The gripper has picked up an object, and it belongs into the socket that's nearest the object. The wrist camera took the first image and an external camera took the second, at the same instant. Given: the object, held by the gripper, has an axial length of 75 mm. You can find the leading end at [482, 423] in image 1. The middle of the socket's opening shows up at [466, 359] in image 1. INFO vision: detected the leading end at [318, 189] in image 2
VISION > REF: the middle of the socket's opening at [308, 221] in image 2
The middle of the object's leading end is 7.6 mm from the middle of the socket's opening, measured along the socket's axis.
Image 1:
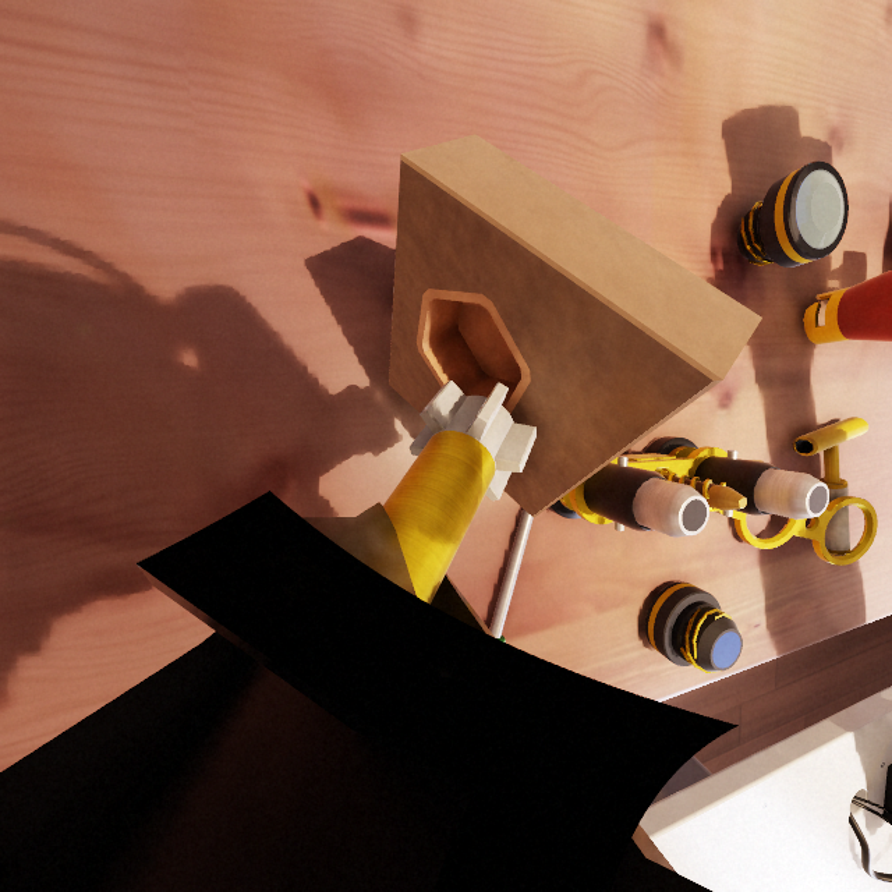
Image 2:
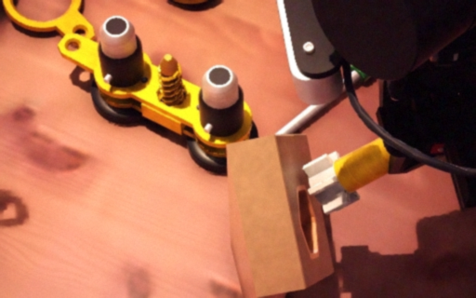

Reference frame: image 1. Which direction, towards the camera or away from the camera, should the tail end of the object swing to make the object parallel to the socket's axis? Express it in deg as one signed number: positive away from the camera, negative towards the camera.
16
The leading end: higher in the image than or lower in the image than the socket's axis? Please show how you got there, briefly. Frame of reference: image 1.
Leading end at [482, 423], socket at [466, 359]
Gap along the axis ≈ 7.6 mm
Pushed straight in, it lands at [497, 410]
Its miss has a component of 58.9 px down in the image
Scale that way ≈ 3.17 px/mm
Offset = 58.9 / 3.17 = 18.6 mm
Final answer: lower
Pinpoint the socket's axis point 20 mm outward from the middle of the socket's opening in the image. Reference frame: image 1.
[420, 392]
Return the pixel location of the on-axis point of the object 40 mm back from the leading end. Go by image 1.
[423, 521]
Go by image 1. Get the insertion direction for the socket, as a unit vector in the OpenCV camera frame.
[0.68, -0.58, 0.45]
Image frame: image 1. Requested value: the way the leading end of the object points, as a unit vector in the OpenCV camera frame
[0.42, -0.62, 0.66]
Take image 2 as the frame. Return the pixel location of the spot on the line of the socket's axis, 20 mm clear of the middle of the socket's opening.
[342, 215]
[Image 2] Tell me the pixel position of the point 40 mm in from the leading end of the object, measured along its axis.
[376, 159]
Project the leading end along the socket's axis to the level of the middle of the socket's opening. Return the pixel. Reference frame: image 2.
[305, 192]
